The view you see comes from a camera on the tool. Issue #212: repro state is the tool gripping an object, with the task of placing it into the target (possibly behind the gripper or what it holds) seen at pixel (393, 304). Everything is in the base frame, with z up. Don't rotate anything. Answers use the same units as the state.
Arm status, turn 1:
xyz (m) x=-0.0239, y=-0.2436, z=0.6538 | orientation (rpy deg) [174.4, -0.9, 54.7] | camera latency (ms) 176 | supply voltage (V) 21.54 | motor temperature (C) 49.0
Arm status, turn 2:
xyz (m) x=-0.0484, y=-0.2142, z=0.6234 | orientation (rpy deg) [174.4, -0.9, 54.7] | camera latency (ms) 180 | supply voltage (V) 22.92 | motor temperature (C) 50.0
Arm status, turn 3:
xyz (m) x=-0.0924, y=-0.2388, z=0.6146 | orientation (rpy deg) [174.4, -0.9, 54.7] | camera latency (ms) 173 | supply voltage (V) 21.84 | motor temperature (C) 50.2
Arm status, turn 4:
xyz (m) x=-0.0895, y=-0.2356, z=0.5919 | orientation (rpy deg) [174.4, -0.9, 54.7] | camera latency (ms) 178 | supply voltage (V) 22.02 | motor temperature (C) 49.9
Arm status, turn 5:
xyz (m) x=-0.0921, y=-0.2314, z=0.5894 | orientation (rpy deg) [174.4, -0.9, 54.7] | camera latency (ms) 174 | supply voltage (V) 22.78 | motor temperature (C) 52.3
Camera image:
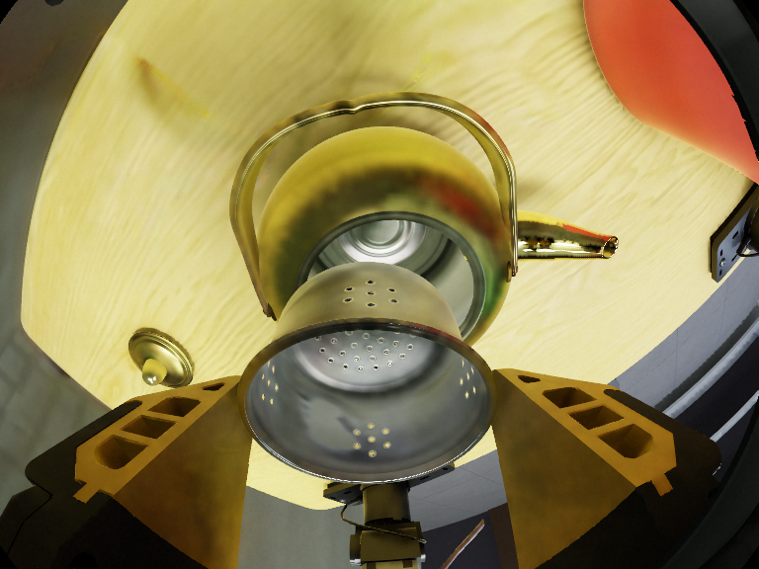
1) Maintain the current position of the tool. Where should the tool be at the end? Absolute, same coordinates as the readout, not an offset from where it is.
x=-0.0921, y=-0.2314, z=0.5894
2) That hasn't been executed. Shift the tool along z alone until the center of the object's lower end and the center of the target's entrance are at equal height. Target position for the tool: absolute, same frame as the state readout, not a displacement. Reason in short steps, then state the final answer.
Now at x=-0.0921, y=-0.2314, z=0.5894
Move by x=0.0000, y=0.0000, z=-0.0136
x: -0.0921 + 0.0000 = -0.0921
y: -0.2314 + 0.0000 = -0.2314
z: 0.5894 - 0.0136 = 0.5758
=> x=-0.0921, y=-0.2314, z=0.5758
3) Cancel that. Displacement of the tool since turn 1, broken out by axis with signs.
x=-0.0682, y=0.0122, z=-0.0644
